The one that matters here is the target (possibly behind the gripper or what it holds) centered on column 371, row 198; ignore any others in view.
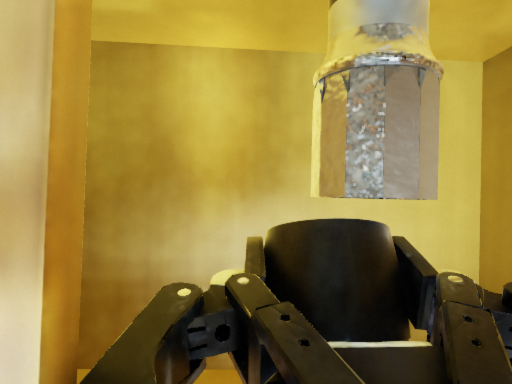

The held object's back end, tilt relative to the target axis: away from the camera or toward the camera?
Toward
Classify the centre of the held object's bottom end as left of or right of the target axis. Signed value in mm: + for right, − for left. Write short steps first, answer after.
Leading end at (326,230), target at (371,198)
Gap along the axis ≈ 14.1 mm
Pushed straight on, it lands at (327,197)
Its miss has a component of 44.7 px left
Scale that way ≈ 2.45 px/mm
Offset = 44.7 / 2.45 = 18.2 mm
Answer: -18.2
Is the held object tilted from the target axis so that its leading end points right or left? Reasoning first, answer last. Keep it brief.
Leading end at (326,230)
30 mm back along its center line: (330,304)
If it were straight, that would be at (324,301)
The difference has a component of 7.2 px right
At about 2.47 px/mm, that's 7.2 / 2.47 = 2.9 mm
Its back end leans asin(2.9 / 30) = 6° that way, so its leading end points left
Answer: Left
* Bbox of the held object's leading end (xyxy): [266, 217, 389, 239]
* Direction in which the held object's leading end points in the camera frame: [-0.01, -0.96, 0.28]
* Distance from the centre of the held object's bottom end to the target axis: 18.3 mm
